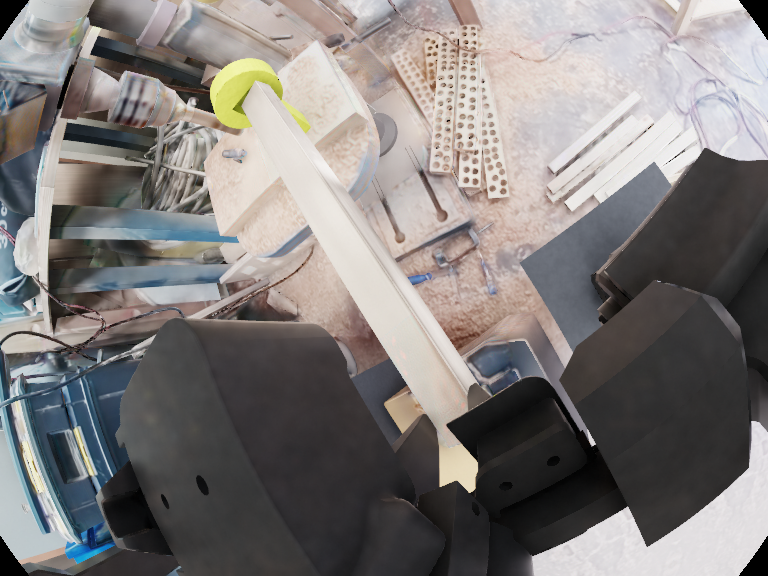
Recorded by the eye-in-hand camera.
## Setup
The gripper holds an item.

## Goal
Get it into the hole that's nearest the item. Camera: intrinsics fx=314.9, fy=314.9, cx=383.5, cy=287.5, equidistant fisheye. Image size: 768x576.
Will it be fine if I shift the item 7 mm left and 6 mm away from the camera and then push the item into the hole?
No. Tilt the item's back end 3 degrees left and 3 degrees away from the camera, pivoting on its leading end. Roll it 11 degrees clockwise, as seen from its back end. Then make that move, and push it straight in.
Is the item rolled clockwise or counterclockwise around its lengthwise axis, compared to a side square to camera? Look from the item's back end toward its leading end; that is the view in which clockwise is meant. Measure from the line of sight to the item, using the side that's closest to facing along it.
counterclockwise
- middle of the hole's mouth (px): (249, 100)
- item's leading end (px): (254, 95)
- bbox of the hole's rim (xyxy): [231, 84, 266, 116]
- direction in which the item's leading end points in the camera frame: [-0.53, -0.81, 0.26]
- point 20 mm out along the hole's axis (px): (254, 112)
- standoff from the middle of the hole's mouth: 5 mm
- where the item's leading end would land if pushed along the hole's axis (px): (253, 92)
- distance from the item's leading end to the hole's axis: 9 mm
